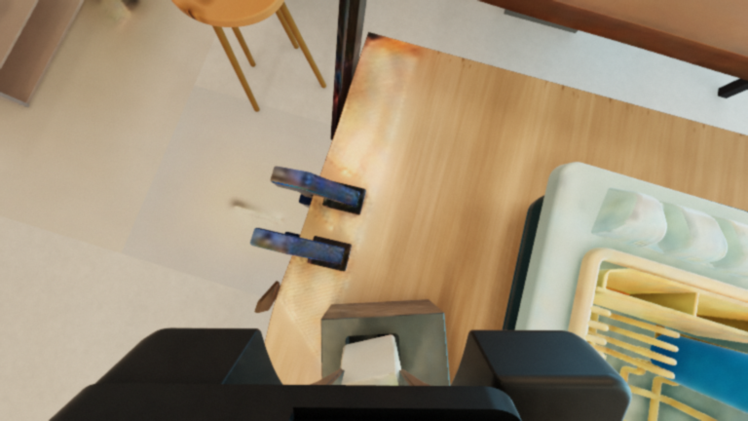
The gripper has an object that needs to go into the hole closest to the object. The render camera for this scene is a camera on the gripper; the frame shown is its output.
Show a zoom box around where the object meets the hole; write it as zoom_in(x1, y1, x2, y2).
zoom_in(330, 320, 430, 420)
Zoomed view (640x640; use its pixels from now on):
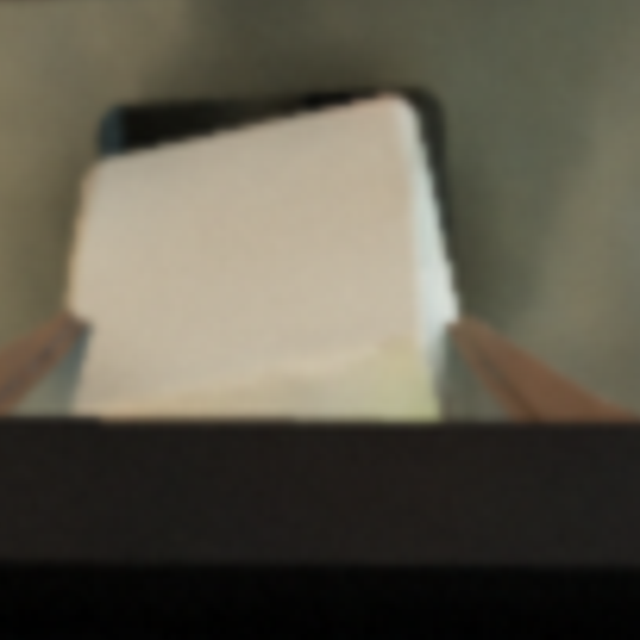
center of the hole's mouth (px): x=277, y=280
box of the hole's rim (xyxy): [96, 86, 464, 480]
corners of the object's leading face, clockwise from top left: x=79, y=162, x=410, y=88, x=486, y=452, x=143, y=533
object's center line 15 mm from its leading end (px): x=280, y=361
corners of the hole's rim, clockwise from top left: x=96, y=105, x=442, y=86, x=464, y=459, x=107, y=480
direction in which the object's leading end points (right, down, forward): [0.00, 0.21, 0.98]
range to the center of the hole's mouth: 21.0 cm
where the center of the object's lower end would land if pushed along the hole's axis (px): x=279, y=287
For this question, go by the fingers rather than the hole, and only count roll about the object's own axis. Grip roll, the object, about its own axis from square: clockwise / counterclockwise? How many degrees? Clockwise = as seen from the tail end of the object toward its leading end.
counterclockwise, 12 degrees
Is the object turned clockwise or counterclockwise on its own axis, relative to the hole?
counterclockwise
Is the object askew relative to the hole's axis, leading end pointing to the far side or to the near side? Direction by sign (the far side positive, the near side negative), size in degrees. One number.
4
